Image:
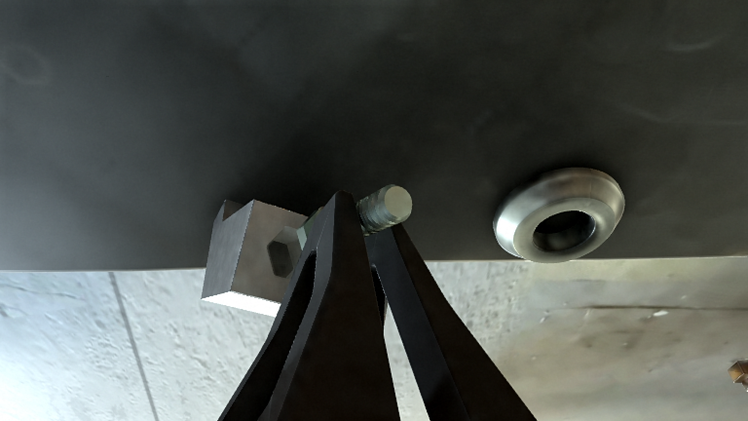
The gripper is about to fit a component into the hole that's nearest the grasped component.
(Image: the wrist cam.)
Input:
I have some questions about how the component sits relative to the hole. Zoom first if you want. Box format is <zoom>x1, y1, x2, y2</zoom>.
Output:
<zoom>200, 150, 430, 380</zoom>
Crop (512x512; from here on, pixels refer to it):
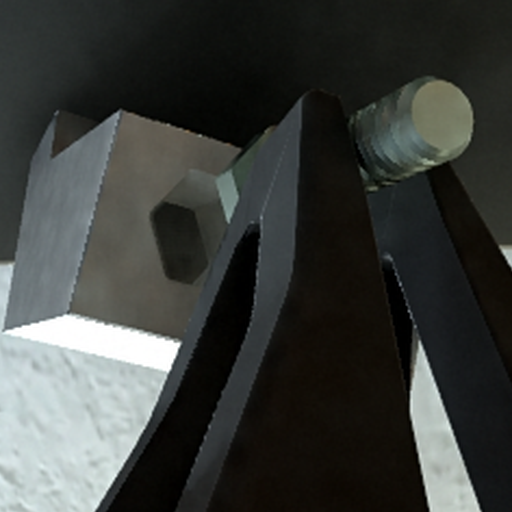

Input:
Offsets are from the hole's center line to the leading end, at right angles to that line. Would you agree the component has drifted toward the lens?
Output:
No

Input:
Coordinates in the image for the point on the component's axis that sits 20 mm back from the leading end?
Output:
(340, 164)

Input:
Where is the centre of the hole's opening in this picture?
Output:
(209, 231)

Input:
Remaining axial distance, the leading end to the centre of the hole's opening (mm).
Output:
14 mm

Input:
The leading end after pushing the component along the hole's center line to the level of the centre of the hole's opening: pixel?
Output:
(232, 212)

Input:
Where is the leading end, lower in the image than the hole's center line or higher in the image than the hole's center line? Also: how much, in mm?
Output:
higher, 1 mm

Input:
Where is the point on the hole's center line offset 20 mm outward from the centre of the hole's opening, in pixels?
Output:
(267, 210)

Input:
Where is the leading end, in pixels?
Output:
(272, 197)

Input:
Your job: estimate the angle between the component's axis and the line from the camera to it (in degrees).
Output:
24.5 degrees

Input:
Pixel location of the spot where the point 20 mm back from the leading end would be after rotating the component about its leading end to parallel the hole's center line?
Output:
(342, 171)

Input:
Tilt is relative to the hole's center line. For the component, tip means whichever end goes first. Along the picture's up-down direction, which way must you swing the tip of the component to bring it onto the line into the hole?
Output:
Upward

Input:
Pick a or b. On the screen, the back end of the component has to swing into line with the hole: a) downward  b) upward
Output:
a

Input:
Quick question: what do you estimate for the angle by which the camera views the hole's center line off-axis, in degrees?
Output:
21.1 degrees

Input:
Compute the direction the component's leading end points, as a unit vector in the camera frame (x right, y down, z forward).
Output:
[-0.45, 0.22, 0.86]
